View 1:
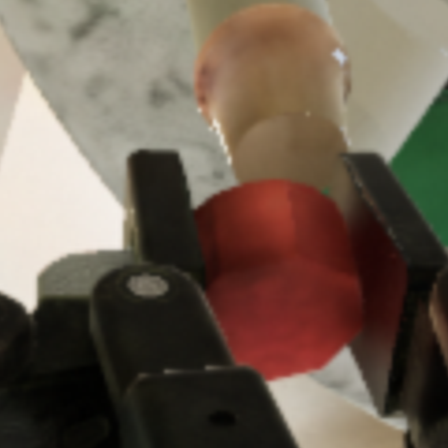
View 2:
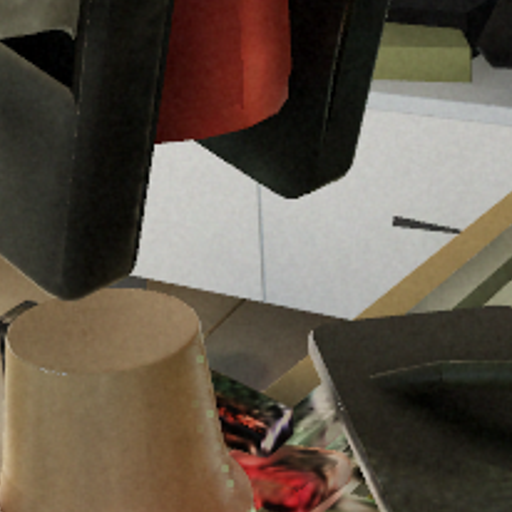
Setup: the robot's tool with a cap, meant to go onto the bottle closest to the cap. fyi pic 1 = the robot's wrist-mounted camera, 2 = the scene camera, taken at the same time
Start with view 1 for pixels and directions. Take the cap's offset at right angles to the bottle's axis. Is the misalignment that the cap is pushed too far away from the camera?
No
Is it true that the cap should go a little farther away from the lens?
Yes
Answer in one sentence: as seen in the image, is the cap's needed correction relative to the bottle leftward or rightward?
Its needed correction is rightward.
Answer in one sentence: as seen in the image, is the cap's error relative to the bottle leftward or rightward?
Its error is leftward.
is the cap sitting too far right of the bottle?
no
